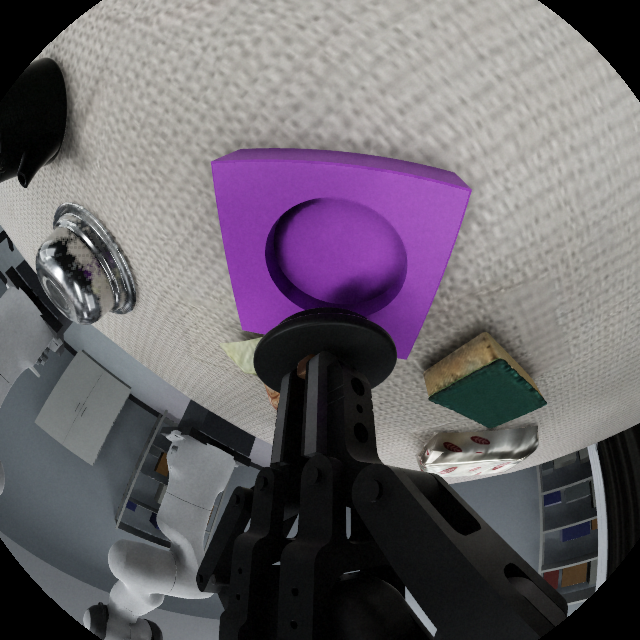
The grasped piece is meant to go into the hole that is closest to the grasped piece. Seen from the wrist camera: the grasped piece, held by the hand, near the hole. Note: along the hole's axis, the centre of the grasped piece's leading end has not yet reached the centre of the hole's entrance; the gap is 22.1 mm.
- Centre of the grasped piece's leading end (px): (324, 346)
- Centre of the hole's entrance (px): (333, 266)
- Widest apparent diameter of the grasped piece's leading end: 110 px
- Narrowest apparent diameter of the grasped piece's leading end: 68 px
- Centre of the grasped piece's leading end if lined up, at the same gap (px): (324, 299)
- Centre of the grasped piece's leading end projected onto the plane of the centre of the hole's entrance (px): (332, 312)

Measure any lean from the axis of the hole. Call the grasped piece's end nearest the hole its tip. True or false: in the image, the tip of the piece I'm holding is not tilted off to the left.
False

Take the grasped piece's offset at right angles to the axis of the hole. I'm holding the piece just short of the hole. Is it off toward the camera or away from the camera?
It's off away from the camera.

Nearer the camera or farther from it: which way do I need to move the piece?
Nearer the camera.
